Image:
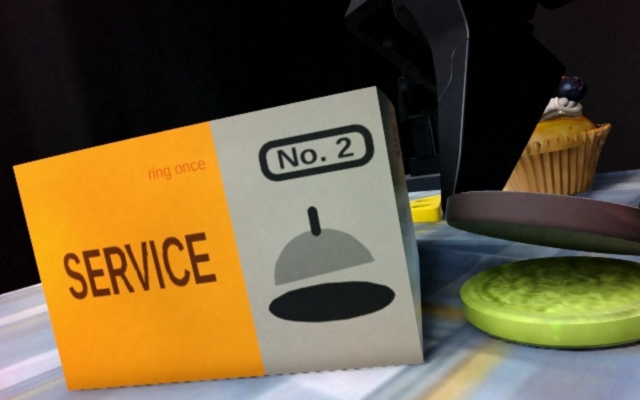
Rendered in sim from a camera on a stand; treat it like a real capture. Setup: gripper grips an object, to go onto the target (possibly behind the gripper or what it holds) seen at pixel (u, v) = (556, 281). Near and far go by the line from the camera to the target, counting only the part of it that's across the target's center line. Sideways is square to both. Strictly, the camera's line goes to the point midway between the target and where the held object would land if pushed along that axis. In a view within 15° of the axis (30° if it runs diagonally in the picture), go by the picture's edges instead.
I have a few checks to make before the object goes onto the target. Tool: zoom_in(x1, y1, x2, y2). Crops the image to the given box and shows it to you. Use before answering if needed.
zoom_in(290, 50, 640, 400)
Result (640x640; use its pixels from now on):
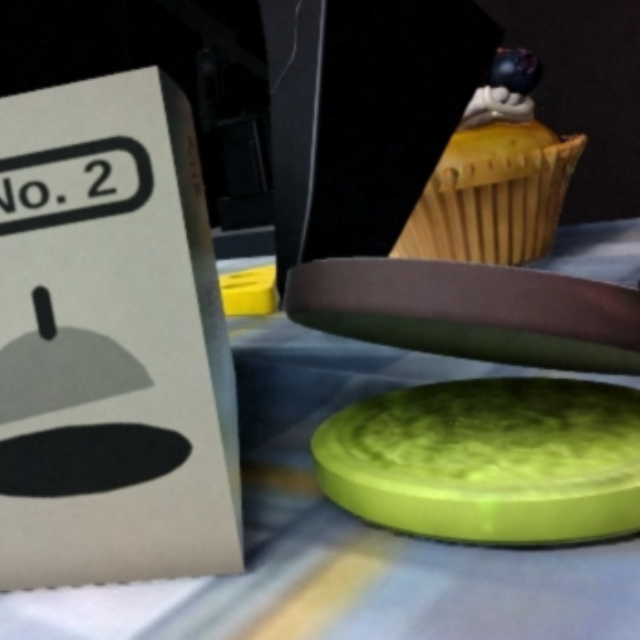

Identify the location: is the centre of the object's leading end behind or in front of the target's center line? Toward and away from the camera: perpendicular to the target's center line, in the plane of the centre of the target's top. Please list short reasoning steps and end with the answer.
Bottom at (465, 344), target at (487, 423)
Gap along the axis ≈ 11.1 mm
Pushed straight on, it lands at (478, 431)
Its miss has a component of 7.1 px toward the viewer
Scale that way ≈ 2.6 px/mm
Offset = 7.1 / 2.6 = 2.7 mm
Final answer: in front

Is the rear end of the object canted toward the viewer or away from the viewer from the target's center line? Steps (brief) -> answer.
If it were straight, the object would be seen about 77° from end-on
It's seen about 96° from end-on
Its rear end leans 96 - 77 = 19° away from the viewer, so its bottom points toward the viewer
Final answer: away
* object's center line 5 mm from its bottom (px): (471, 304)
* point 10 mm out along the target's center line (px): (476, 347)
